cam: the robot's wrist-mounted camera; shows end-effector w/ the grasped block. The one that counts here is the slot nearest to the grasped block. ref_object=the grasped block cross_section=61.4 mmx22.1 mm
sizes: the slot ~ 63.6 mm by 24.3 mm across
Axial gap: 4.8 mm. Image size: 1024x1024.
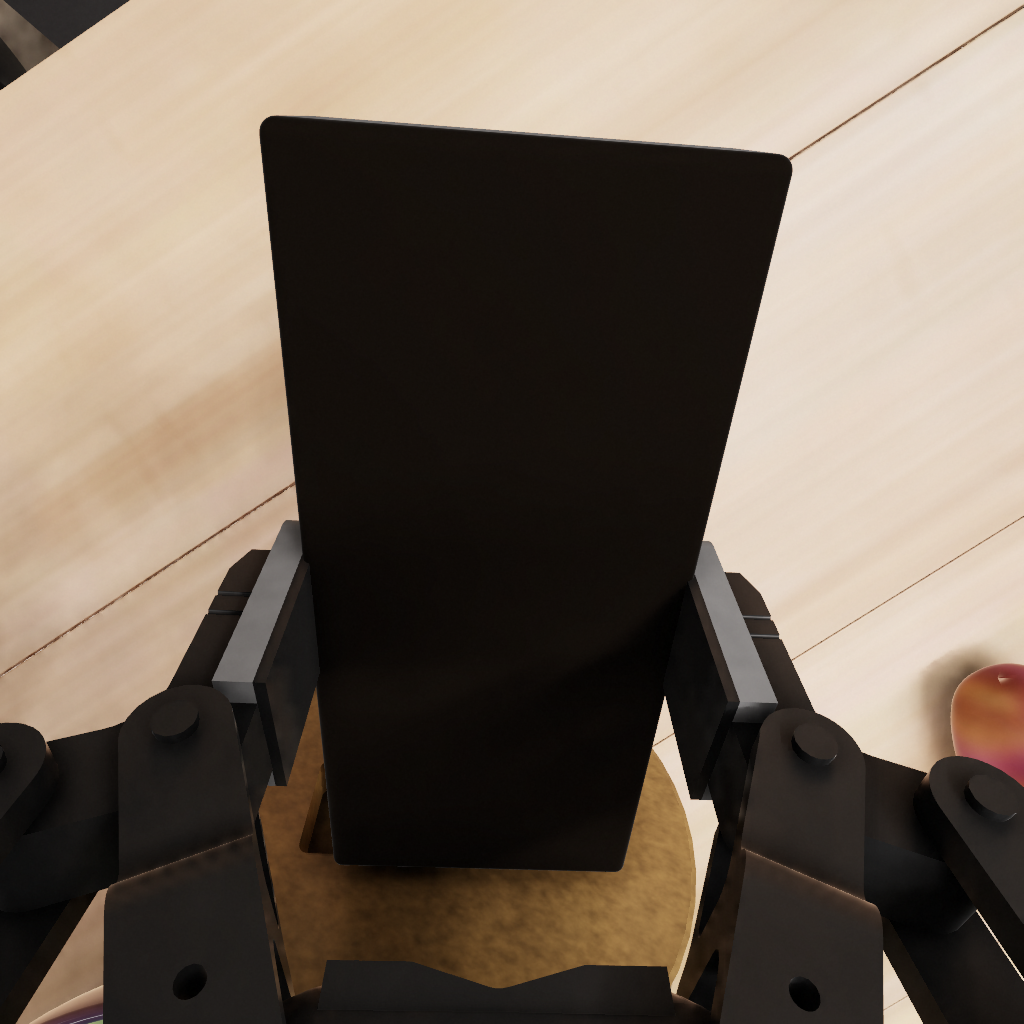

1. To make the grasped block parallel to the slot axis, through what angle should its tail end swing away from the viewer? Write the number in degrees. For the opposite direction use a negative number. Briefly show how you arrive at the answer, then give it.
If it were straight, the grasped block would be seen about 35° from end-on
It's seen about 35° from end-on
Its tail end leans 35 - 35 = 0°
Final answer: 0

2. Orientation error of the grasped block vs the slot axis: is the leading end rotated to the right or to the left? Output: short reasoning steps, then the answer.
Leading end at (480, 825)
50 mm back along its center line: (492, 656)
If it were straight, that would be at (501, 659)
The difference has a component of 8.8 px to the left
At about 5.33 px/mm, that's 8.8 / 5.33 = 1.7 mm
Its tail end leans asin(1.7 / 50) = 2° that way, so its leading end points to the right
Final answer: Right

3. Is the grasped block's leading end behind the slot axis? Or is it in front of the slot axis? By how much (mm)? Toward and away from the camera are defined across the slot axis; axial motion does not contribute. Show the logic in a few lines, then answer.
Leading end at (480, 825), slot at (446, 810)
Gap along the axis ≈ 4.8 mm
Pushed straight in, it lands at (479, 838)
Its miss has a component of 25.0 px toward the viewer
Scale that way ≈ 3.91 px/mm
Offset = 25.0 / 3.91 = 6.4 mm
Final answer: In front, 6.4 mm

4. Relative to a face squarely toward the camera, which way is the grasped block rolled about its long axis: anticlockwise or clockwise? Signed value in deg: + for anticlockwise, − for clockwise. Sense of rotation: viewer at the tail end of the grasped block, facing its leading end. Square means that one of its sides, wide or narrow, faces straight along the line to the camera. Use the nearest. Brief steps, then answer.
Across its leading end, its midline runs from (343, 821) to (615, 829)
Square to the camera, that would run from (344, 817) to (616, 834)
So it's rolled about 2° anticlockwise
Final answer: 2

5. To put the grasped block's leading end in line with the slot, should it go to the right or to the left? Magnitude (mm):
Left, 8.1 mm

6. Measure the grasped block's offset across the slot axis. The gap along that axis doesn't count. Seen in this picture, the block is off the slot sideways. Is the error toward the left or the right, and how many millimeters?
Toward the right, 8.1 mm

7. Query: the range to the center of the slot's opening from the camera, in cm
17.6 cm
